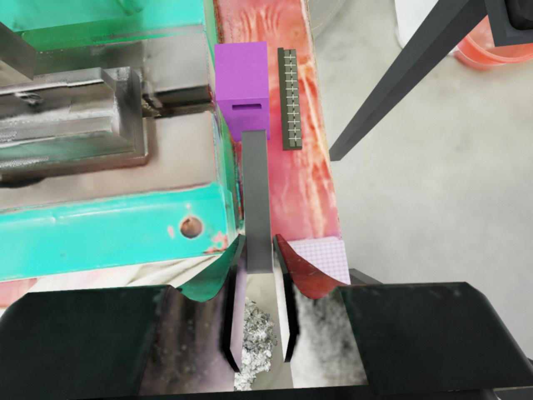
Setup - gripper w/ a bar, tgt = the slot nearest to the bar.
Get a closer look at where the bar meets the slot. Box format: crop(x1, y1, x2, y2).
crop(130, 60, 310, 240)
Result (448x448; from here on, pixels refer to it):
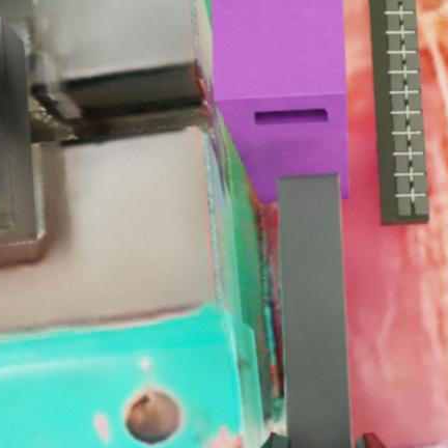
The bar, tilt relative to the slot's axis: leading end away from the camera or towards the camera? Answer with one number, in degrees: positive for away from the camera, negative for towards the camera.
1
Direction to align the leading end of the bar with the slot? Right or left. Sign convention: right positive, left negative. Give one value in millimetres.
-4.2
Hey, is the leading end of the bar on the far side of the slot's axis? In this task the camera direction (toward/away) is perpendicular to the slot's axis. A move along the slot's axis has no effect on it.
yes
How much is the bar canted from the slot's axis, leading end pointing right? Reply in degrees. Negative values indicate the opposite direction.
0
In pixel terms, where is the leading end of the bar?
(308,175)
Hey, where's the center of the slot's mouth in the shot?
(290,116)
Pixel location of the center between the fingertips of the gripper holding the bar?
(320,430)
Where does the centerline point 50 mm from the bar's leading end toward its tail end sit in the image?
(316,357)
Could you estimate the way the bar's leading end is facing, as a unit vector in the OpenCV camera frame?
[-0.05, -0.99, 0.13]
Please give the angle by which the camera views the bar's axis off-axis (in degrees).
66°
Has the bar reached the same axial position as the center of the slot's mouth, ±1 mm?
no
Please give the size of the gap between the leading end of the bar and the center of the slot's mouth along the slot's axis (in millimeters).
12.4 mm
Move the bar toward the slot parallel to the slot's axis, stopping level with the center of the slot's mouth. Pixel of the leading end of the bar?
(306,131)
